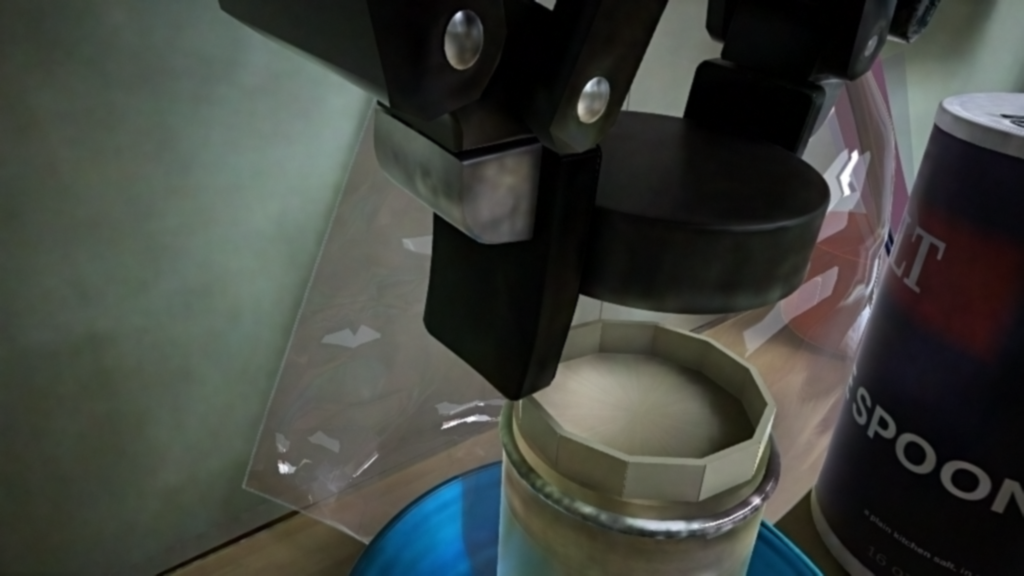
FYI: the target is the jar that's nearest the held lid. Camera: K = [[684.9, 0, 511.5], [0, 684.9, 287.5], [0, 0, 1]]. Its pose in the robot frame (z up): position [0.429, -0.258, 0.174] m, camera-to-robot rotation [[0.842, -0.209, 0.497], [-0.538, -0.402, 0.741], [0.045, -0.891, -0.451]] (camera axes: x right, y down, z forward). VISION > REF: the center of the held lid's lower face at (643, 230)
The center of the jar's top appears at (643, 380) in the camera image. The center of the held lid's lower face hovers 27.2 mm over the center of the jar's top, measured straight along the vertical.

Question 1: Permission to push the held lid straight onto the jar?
No. Swing the held lid's top 3° left and 3° to the far side, pivoting on its leading end. Shift the held lid 3.8 mm right and 1.0 mm to the near side. Then push it straight on.

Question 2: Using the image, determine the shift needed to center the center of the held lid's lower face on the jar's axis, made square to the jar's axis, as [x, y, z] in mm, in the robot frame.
[1.9, -3.4, 0.0]

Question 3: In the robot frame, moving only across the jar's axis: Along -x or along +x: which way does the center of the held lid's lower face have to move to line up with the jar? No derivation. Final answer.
+x

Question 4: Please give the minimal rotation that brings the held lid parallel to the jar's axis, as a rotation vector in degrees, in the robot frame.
[-4, 0, 0]

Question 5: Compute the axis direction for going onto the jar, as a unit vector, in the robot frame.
[0.00, 0.00, -1.00]

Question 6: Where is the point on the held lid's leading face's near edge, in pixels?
(627, 308)

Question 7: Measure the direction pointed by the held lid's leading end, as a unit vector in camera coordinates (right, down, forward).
[-0.09, 0.86, 0.50]

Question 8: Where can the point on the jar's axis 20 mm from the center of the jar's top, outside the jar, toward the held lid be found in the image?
(660, 277)

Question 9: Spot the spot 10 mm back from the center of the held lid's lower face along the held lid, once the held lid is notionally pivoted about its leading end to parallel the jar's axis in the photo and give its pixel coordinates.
(651, 169)

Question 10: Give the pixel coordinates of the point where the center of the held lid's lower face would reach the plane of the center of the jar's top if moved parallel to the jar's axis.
(622, 373)

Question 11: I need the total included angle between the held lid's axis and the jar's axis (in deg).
4
